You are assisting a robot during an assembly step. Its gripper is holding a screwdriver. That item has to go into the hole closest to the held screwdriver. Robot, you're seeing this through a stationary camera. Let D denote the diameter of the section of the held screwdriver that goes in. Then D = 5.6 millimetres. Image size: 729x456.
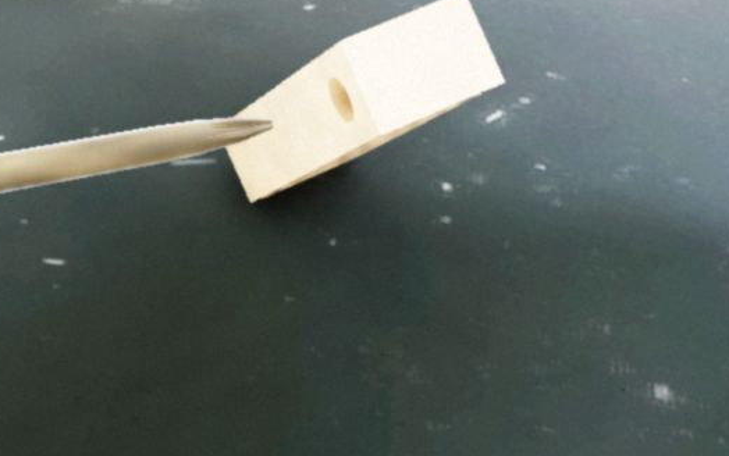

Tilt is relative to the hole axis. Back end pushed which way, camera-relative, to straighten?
Away from the camera.
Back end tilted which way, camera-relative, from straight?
Toward the camera.
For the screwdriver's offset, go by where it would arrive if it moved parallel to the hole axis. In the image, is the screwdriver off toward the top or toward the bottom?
Top
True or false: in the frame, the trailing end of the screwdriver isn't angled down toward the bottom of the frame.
True
